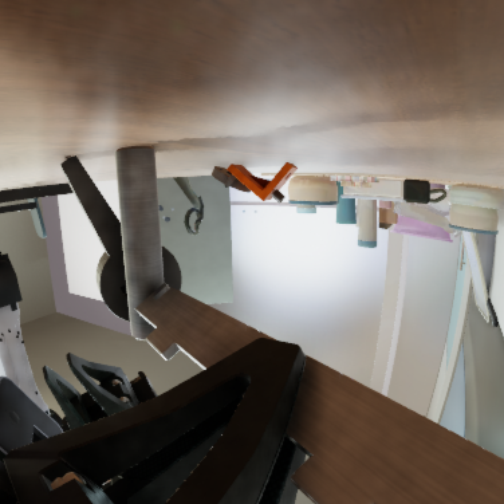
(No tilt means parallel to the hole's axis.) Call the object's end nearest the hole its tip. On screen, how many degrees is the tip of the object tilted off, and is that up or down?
3°, down
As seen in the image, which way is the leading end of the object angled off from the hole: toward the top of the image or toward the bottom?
bottom
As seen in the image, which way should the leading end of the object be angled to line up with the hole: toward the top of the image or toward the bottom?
top
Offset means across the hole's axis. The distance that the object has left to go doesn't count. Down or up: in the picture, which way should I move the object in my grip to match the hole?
up
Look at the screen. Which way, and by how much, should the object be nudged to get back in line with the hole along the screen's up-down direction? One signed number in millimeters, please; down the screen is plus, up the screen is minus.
-1.6 mm
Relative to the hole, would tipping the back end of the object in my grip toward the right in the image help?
No
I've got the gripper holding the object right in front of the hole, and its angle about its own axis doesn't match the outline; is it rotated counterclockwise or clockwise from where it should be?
It's rotated 7° counterclockwise from where it should be.
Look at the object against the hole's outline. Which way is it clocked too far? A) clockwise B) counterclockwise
B
